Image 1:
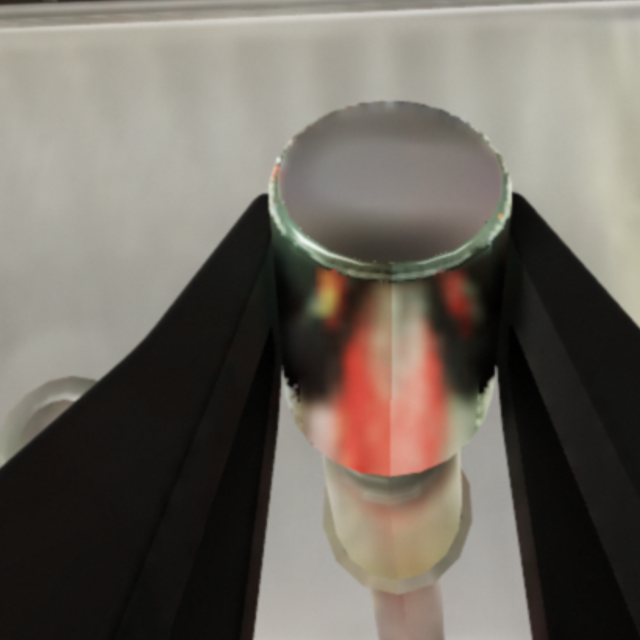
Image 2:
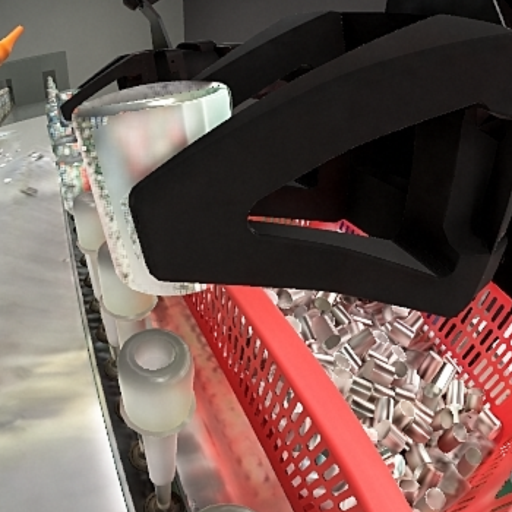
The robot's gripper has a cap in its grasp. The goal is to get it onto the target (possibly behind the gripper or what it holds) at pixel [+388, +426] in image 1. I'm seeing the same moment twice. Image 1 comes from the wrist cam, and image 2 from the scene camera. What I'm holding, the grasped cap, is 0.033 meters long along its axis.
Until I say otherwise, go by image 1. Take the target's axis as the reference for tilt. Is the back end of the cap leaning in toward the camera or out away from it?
away

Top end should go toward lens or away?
toward

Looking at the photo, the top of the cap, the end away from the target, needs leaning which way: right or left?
left

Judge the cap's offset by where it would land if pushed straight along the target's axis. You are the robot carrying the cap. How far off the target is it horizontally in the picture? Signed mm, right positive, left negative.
+0.9 mm

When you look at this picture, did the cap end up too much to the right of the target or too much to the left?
right

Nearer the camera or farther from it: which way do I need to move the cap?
Farther from it.

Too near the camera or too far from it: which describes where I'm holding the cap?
Too near the camera.
